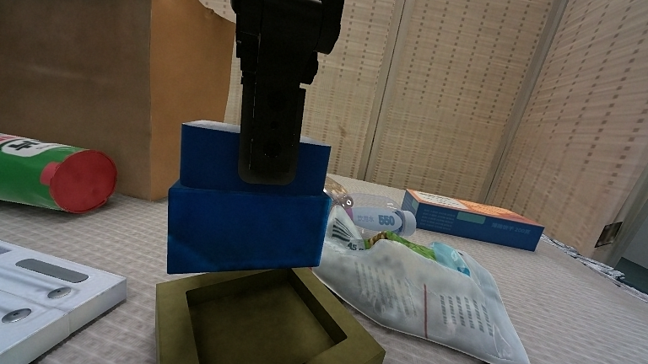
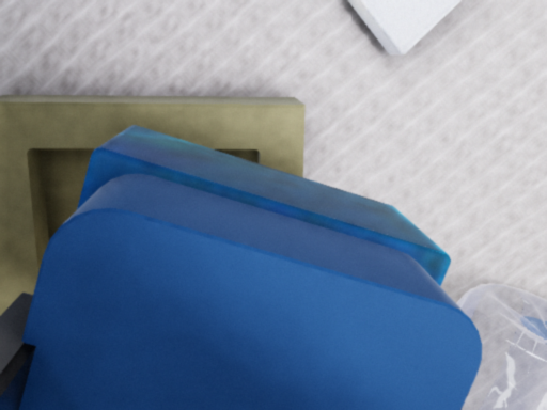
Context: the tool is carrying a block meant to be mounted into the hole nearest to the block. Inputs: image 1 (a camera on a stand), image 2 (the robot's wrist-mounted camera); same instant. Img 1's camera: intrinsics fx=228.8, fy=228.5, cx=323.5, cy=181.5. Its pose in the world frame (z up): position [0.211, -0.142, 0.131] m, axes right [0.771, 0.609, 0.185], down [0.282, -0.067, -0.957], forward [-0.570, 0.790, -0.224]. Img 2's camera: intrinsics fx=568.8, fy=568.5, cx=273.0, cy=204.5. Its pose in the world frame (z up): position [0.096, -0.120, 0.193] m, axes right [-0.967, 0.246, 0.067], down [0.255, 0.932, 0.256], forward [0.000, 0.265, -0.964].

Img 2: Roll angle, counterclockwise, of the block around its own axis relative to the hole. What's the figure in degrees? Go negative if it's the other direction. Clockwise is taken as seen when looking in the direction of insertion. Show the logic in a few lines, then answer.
Across its leading end, its midline runs from (93, 256) to (351, 327)
Matched to the hole, that would run from (89, 295) to (359, 290)
So it's rolled about 18° clockwise
Final answer: -18

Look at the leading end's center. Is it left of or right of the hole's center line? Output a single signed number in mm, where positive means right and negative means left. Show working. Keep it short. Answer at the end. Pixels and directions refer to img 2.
Leading end at (226, 293), hole at (149, 257)
Gap along the axis ≈ 35.1 mm
Pushed straight in, it lands at (228, 245)
Its miss has a component of 73.9 px right
Scale that way ≈ 3.37 px/mm
Offset = 73.9 / 3.37 = 21.9 mm
Final answer: 21.9

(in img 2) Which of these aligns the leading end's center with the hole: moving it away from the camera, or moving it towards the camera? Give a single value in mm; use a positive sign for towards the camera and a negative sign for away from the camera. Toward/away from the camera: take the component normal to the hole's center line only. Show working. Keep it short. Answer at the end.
Img 2: leading end at (226, 293), hole at (149, 257)
Img 1: leading end at (249, 235), hole at (263, 313)
Let g be the gap along the axis, d the offset away from img 2's camera, and s the offset to the right in img 2
s ≈ 21.9 mm
In img 2 it looks 1.3 mm out along the axis: 0.37 g + 0.92 d - 0.16 s = 1.3
In img 1 it looks 38.2 mm out along the axis: 0.72 g + 0.19 d + 0.67 s = 38.2
Solving: g = 35.0 mm, d = -8.9 mm
Final answer: -8.9

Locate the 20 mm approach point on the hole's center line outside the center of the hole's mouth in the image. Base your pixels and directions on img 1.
(268, 281)

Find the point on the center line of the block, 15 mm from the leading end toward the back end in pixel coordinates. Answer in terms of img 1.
(252, 210)

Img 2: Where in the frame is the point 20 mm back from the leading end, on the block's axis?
(226, 331)

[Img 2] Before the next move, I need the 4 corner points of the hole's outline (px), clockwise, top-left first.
(26, 148), (260, 149), (258, 353), (46, 358)

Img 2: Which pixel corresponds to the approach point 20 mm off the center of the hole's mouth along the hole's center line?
(138, 283)

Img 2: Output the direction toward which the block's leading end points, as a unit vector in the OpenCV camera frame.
[-0.07, -0.24, 0.97]

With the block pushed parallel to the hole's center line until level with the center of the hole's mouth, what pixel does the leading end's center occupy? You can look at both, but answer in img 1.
(243, 287)
